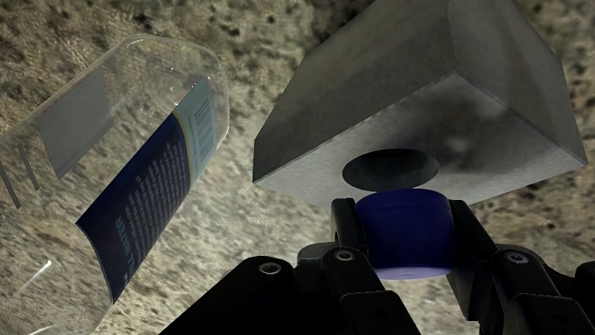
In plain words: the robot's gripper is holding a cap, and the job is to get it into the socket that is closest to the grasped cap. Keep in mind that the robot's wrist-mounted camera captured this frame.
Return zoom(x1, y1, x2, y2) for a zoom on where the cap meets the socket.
zoom(300, 110, 490, 300)
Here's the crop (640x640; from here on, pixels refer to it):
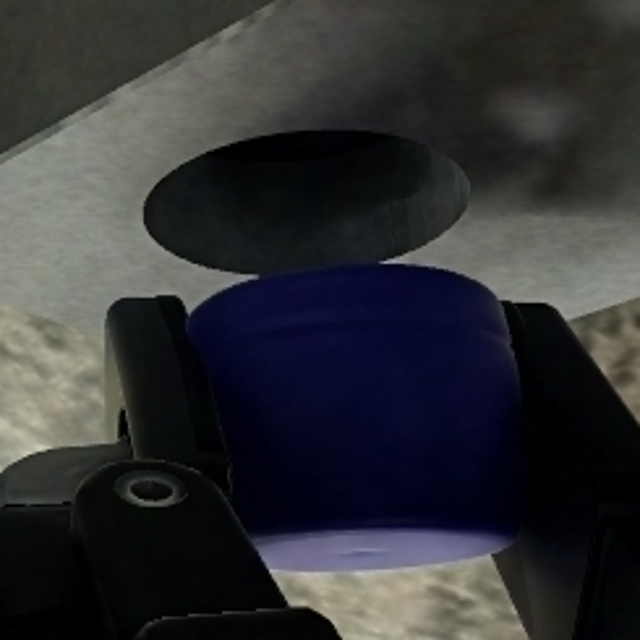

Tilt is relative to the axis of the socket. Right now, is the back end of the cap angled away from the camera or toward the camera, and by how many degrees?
Away from the camera, 7 degrees

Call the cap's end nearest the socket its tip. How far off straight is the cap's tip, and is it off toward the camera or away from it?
7°, toward the camera
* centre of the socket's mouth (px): (304, 209)
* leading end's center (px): (337, 306)
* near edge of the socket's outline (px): (295, 131)
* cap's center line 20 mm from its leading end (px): (358, 516)
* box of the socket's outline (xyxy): [142, 129, 470, 276]
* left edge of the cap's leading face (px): (183, 319)
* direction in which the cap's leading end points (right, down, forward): [-0.02, -0.93, 0.35]
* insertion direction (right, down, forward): [0.01, -0.89, 0.46]
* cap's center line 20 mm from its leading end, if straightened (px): (357, 510)
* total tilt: 7°
